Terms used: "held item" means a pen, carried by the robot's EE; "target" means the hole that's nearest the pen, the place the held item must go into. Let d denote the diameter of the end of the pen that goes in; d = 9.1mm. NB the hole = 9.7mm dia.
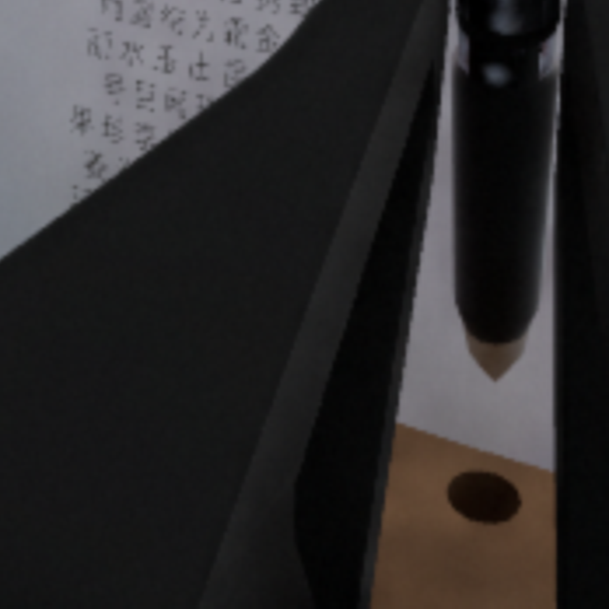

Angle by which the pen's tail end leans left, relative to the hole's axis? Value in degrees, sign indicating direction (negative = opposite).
+7
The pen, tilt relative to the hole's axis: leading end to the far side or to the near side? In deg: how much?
far side, 17 degrees
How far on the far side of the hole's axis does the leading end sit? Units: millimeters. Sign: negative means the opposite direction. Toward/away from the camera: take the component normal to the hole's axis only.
-0.7
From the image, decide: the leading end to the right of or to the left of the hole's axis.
left
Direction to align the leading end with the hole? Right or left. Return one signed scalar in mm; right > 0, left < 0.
+2.5
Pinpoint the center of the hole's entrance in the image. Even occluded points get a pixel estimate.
x=483, y=496
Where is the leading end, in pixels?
x=495, y=382
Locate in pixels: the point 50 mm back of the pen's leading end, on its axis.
x=502, y=113
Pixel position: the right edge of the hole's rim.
x=520, y=506
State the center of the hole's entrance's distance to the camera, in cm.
18.4 cm
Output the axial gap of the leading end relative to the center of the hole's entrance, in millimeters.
22.1 mm
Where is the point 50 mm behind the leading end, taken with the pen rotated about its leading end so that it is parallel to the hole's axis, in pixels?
x=585, y=41
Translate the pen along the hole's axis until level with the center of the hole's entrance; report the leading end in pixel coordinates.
x=464, y=495
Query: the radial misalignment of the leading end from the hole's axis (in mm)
2.6 mm
